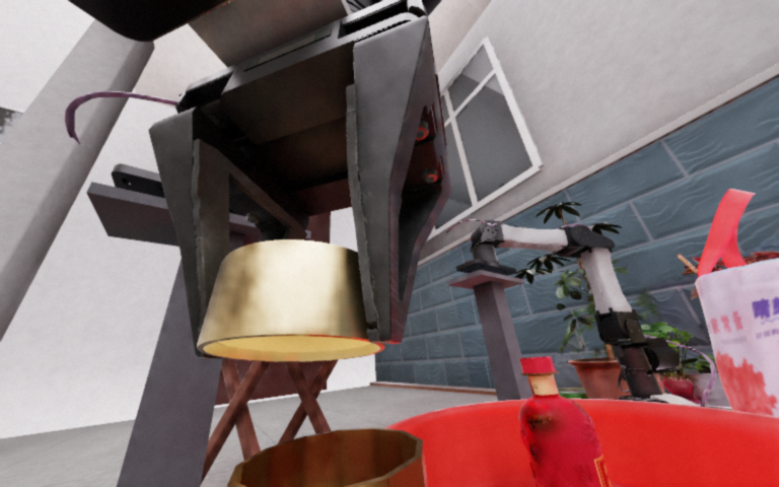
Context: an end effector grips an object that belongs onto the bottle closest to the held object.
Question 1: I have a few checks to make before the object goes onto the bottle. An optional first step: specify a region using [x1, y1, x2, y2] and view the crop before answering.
[50, 17, 520, 487]
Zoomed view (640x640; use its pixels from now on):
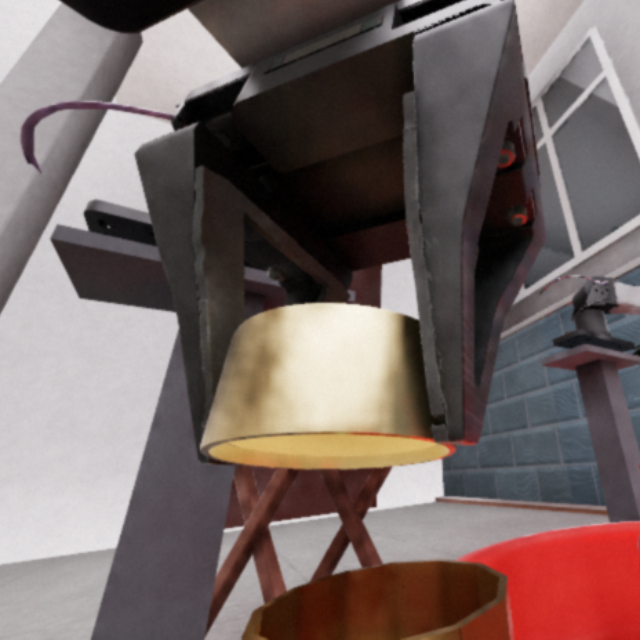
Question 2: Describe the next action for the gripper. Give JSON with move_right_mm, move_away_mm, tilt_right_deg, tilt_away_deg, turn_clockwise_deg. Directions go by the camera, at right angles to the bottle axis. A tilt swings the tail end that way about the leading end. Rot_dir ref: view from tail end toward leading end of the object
{"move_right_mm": 9.1, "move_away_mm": -5.3, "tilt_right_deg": -3, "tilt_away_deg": -6, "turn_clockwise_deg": 0}
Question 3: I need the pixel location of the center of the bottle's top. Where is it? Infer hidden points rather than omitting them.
(386, 591)
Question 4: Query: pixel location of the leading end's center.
(340, 456)
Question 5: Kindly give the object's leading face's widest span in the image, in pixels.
257
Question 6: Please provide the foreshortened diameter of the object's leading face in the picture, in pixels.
37
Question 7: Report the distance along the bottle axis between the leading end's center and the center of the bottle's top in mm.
22.0 mm
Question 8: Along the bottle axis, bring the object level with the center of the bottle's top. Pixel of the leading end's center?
(331, 591)
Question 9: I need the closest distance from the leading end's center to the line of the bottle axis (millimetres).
10.6
